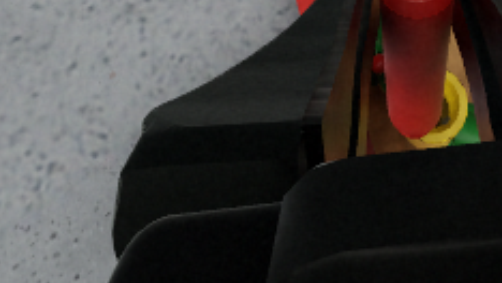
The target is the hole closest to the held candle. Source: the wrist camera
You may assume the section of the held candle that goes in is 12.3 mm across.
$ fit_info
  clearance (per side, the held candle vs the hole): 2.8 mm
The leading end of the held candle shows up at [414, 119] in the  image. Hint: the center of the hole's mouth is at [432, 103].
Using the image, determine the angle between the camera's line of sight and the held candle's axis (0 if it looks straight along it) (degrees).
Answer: 19°
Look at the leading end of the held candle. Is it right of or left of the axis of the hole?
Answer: Left
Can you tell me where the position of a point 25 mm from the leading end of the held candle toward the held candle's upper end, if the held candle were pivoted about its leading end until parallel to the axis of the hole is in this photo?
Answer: [415, 105]
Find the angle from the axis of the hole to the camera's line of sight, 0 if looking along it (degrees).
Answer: 9°
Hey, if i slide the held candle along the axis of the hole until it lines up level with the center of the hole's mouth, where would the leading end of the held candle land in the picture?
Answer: [414, 126]
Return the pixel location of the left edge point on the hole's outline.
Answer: [405, 103]
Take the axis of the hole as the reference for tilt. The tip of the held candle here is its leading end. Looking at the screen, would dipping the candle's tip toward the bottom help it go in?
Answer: No
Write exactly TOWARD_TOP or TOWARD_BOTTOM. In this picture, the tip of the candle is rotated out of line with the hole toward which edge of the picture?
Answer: TOWARD_BOTTOM
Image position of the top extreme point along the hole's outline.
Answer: [432, 74]
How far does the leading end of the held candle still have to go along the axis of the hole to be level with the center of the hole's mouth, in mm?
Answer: Can't tell exactly from nearly end-on: roughly 6 to 27 mm. A look from the side would settle it.
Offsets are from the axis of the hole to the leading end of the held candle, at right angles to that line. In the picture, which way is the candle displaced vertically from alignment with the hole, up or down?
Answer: Down
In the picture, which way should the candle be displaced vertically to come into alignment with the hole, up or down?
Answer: Up
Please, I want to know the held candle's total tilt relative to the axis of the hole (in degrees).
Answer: 12°
